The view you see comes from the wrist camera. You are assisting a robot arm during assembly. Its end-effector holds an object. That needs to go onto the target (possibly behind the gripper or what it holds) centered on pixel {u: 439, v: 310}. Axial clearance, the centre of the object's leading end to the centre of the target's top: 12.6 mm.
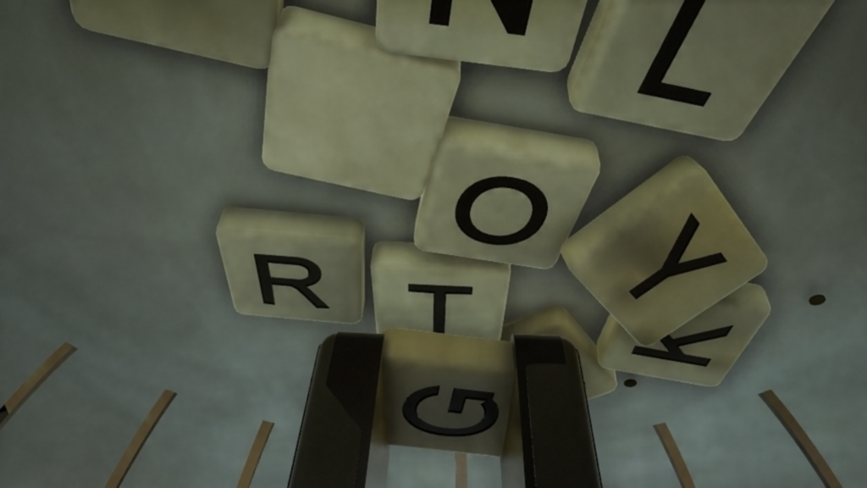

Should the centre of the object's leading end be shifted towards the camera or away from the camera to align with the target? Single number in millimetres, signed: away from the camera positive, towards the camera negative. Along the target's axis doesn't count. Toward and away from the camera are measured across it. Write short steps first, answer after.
Leading end at [449, 380], target at [439, 310]
Gap along the axis ≈ 12.6 mm
Pushed straight on, it lands at [452, 301]
Its miss has a component of 9.9 px towards the camera
Scale that way ≈ 4.31 px/mm
Offset = 9.9 / 4.31 = 2.3 mm
Answer: +2.3
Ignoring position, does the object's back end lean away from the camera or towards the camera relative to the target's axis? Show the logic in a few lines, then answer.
If it were straight, the object would be seen about 59° from end-on
It's seen about 54° from end-on
Its back end leans 59 - 54 = 5° towards the camera, so its leading end points away from the camera
Answer: Towards
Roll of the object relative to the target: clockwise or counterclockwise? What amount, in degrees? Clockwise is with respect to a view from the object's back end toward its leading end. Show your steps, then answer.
Across its leading end, its midline runs from [375, 371] to [523, 389]
Matched to the target, that would run from [375, 377] to [524, 384]
So it's rolled about 7° clockwise
Answer: Clockwise, 7 degrees
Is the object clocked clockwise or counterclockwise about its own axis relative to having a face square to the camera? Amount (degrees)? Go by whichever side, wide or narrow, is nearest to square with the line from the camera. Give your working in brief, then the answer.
Across its leading end, its midline runs from [375, 371] to [523, 389]
Square to the camera, that would run from [375, 378] to [524, 383]
So it's rolled about 8° clockwise
Answer: Clockwise, 8 degrees
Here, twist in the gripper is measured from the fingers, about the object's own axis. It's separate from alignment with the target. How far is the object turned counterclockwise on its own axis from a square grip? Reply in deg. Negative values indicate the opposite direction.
-7
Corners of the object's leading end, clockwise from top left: [381, 323], [541, 342], [507, 429], [370, 413]
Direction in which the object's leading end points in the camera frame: [0.04, -0.67, 0.74]
